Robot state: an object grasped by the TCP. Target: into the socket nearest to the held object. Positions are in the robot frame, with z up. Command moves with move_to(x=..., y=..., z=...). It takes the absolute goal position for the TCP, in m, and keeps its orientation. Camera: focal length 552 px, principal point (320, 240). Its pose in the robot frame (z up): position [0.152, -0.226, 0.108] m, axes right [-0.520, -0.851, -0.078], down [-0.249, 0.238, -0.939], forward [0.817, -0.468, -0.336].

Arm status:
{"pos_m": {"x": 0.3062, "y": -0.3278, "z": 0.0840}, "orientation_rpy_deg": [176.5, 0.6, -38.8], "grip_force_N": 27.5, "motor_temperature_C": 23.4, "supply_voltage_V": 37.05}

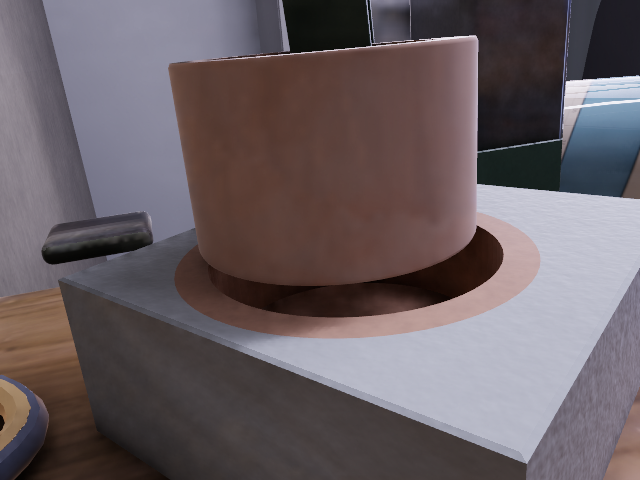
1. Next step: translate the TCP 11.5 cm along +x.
move_to(x=0.4212, y=-0.3278, z=0.0840)
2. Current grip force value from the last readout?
27.5 N
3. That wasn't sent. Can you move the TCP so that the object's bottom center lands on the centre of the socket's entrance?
move_to(x=0.2986, y=-0.3282, z=0.0798)
